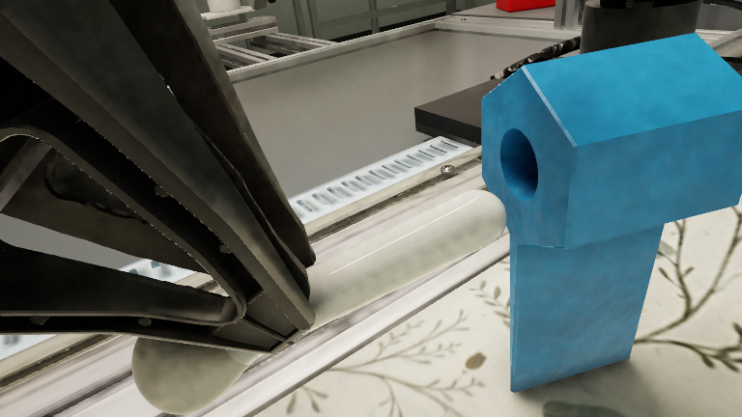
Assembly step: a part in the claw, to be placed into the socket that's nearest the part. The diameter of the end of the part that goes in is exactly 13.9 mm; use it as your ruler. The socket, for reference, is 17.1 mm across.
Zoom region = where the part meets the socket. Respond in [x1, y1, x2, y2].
[300, 90, 610, 400]
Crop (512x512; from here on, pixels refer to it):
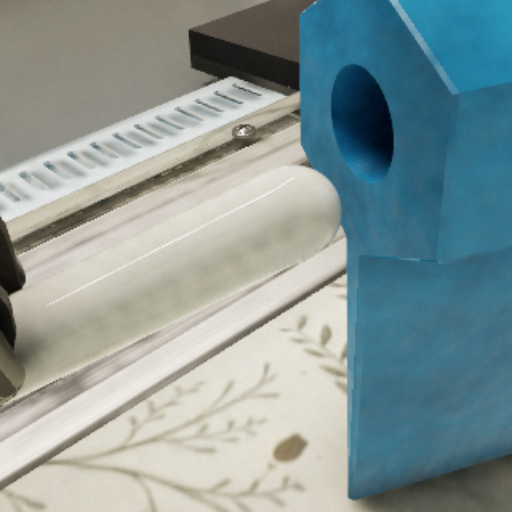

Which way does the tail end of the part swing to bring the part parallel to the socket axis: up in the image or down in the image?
Up

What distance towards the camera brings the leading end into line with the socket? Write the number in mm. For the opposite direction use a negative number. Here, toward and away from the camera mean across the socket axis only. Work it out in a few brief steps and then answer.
Leading end at (336, 190), socket at (359, 124)
Gap along the axis ≈ 6.4 mm
Pushed straight in, it lands at (378, 180)
Its miss has a component of 5.5 px towards the camera
Scale that way ≈ 3.47 px/mm
Offset = 5.5 / 3.47 = 1.6 mm
Answer: -1.6

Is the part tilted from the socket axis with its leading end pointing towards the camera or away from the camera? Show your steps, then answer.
If it were straight, the part would be seen about 66° from end-on
It's seen about 84° from end-on
Its tail end leans 84 - 66 = 18° away from the camera, so its leading end points towards the camera
Answer: Towards
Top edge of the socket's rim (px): (346, 65)
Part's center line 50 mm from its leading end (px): (25, 340)
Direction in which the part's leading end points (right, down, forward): [0.88, -0.45, -0.17]
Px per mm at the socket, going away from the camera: 3.4
